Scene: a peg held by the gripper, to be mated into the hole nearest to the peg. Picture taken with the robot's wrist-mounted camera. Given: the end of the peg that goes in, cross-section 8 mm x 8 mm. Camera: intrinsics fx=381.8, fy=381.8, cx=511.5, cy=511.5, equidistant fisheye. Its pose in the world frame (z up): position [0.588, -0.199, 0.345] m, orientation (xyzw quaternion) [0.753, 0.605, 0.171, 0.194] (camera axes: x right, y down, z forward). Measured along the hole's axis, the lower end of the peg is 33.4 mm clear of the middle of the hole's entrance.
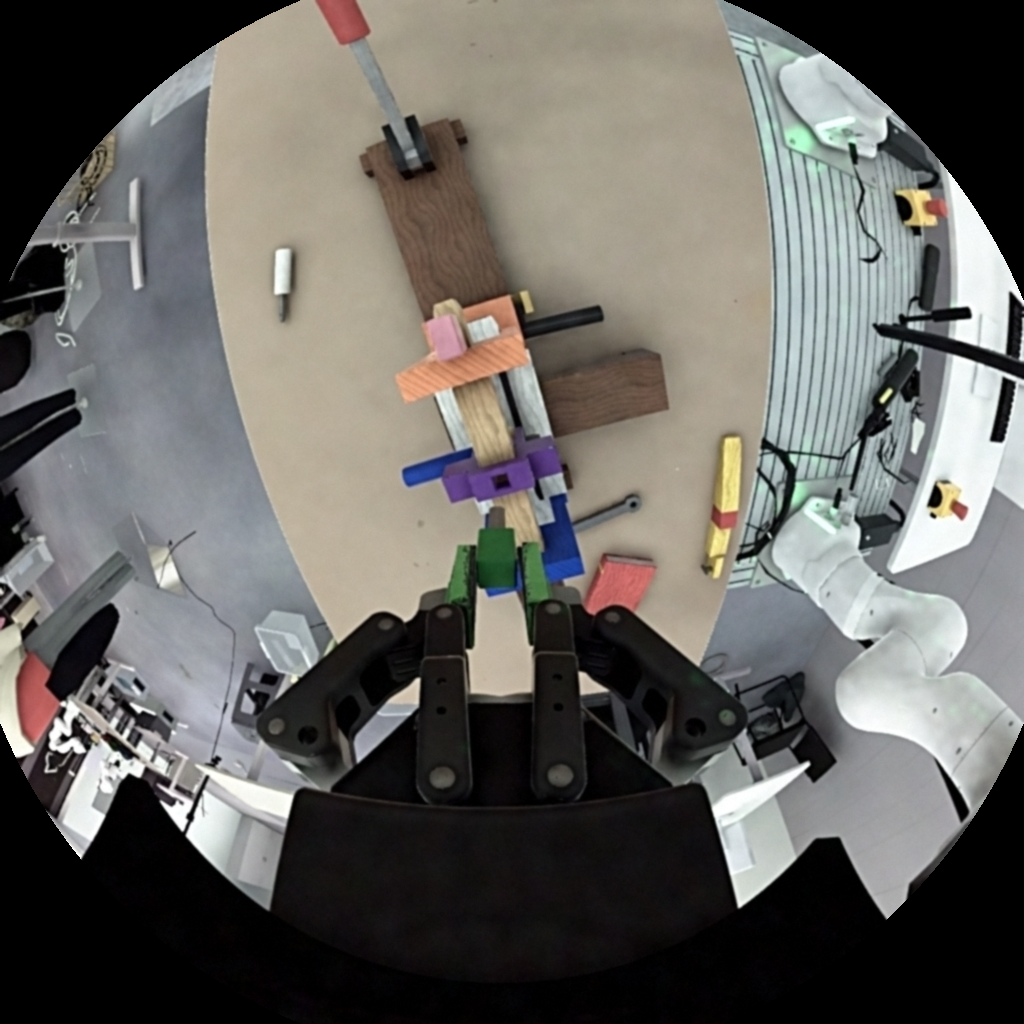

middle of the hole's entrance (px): (501, 482)
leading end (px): (497, 510)
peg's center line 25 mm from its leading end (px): (497, 537)
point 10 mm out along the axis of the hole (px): (501, 489)
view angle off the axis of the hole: 25 degrees
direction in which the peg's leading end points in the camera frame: [-0.03, -0.50, 0.87]
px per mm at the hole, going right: 1.7
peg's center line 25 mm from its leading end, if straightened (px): (496, 537)
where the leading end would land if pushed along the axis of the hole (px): (497, 481)
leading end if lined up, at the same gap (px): (501, 510)
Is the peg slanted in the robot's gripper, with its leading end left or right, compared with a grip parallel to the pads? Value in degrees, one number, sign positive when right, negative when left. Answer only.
0
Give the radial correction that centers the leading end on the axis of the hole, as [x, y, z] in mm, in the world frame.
[0.5, 2.0, 0.0]
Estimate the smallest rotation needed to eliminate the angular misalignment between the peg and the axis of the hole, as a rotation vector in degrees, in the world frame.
[0, 0, 0]
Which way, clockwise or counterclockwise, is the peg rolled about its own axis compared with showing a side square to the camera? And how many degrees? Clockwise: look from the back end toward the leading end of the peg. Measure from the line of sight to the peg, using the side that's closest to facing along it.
3 degrees counterclockwise
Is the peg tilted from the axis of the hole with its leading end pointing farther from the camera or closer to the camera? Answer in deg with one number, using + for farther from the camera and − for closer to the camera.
0
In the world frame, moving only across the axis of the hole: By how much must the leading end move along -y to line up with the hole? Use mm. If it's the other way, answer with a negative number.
-2
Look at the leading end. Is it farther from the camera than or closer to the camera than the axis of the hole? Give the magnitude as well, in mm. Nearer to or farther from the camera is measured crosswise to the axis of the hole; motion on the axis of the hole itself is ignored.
0 mm
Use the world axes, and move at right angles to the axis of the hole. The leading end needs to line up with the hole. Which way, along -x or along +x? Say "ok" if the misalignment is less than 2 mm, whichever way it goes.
ok
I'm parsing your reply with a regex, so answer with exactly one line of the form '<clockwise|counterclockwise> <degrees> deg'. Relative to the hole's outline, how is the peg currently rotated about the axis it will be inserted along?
clockwise 16 deg
